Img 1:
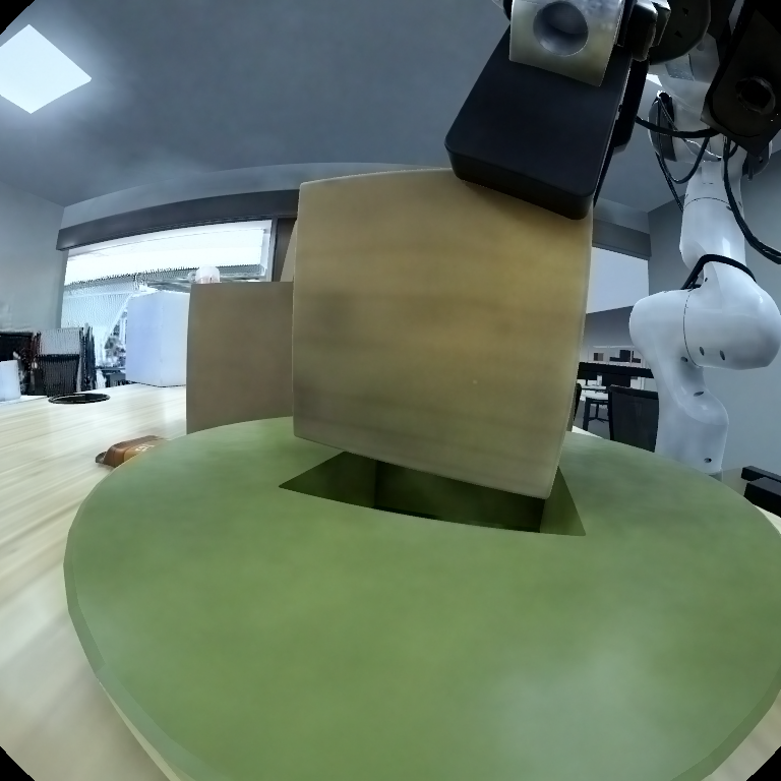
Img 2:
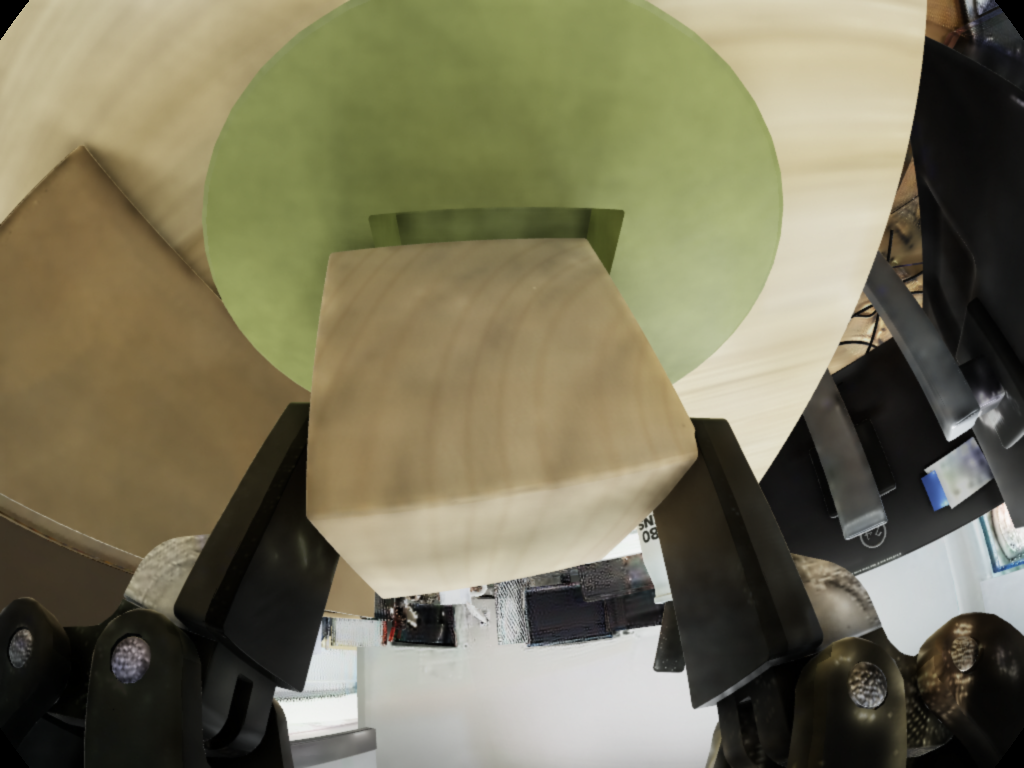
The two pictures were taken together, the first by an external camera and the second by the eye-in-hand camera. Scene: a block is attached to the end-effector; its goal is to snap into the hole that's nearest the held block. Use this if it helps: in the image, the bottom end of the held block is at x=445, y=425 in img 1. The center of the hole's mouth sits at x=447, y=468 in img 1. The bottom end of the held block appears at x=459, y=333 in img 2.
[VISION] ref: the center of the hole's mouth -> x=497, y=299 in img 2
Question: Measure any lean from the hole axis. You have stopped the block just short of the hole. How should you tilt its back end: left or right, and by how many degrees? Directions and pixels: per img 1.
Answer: Left, 2°
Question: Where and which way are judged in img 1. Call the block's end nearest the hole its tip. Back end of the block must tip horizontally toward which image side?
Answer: Left
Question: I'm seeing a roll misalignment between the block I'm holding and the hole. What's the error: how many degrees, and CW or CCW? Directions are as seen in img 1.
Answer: 5° CW
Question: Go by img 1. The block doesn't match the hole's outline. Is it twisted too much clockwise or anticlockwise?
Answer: clockwise
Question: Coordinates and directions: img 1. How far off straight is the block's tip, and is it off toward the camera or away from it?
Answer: 10°, away from the camera
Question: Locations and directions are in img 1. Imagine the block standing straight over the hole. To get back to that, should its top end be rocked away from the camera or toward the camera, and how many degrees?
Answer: Away from the camera, 10 degrees.
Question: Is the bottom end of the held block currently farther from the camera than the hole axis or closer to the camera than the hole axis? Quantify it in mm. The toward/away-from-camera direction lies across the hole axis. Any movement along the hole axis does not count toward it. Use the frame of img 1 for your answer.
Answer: farther, 9 mm
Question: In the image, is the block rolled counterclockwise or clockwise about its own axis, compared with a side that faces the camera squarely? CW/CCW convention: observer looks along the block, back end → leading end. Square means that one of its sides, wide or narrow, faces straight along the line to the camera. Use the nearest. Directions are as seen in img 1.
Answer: clockwise
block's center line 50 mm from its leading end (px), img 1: x=464, y=210
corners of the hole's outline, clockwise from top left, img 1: x=276, y=486, x=378, y=432, x=552, y=451, x=586, y=536
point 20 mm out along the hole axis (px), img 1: x=454, y=377
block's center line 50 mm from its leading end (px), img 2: x=505, y=547
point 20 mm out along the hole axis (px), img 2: x=501, y=367
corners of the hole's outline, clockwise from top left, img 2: x=367, y=215, x=625, y=209, x=586, y=361, x=407, y=368
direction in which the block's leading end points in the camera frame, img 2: [-0.22, -0.77, 0.59]
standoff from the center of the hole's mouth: 8 mm
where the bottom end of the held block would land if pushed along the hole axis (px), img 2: x=460, y=308
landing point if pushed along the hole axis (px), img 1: x=443, y=457
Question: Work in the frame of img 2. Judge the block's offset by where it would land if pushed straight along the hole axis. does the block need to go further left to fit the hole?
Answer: no
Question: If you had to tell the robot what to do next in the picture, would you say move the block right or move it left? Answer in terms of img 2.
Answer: I'd say move it right.
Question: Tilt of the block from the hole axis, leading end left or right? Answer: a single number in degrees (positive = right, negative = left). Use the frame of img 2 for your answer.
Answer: -9
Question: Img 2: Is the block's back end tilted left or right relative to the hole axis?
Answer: right
